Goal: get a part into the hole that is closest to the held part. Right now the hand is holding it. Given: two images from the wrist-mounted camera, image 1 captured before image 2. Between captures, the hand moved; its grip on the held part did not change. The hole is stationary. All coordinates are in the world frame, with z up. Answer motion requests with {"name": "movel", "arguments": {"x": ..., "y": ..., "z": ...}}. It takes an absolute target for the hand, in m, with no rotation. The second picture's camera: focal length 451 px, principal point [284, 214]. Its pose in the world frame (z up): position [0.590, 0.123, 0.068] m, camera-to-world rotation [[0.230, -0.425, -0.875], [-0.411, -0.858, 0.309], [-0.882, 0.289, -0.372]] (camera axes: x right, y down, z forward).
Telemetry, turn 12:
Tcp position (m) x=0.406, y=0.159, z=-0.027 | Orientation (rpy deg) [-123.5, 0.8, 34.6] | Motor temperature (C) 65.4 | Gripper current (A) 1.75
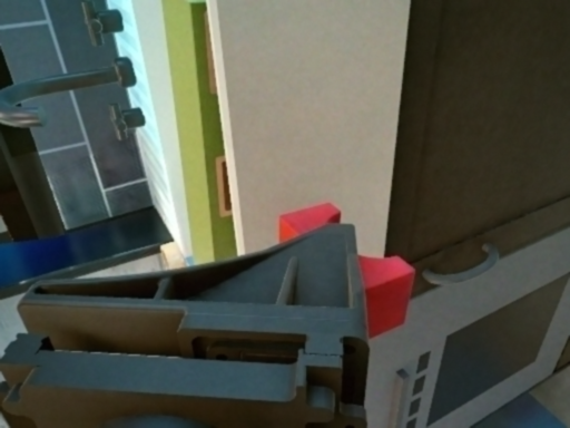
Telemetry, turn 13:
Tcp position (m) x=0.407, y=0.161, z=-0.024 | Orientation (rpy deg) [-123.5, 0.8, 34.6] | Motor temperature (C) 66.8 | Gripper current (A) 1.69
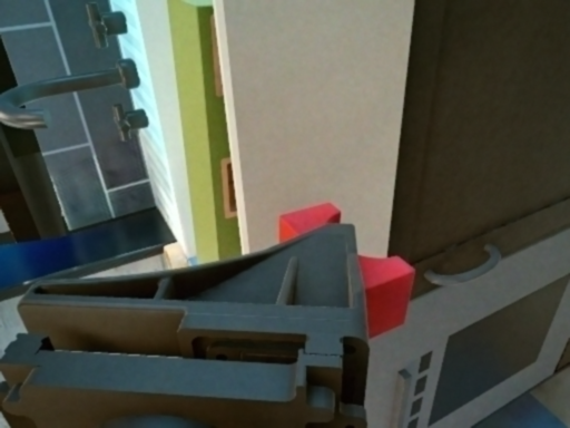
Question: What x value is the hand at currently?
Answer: 0.407
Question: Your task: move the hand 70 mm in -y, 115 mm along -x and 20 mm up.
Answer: {"name": "movel", "arguments": {"x": 0.292, "y": 0.091, "z": -0.004}}
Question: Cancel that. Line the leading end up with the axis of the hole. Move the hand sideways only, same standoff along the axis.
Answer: {"name": "movel", "arguments": {"x": 0.409, "y": 0.163, "z": -0.022}}
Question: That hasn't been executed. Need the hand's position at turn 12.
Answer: x=0.406, y=0.159, z=-0.027
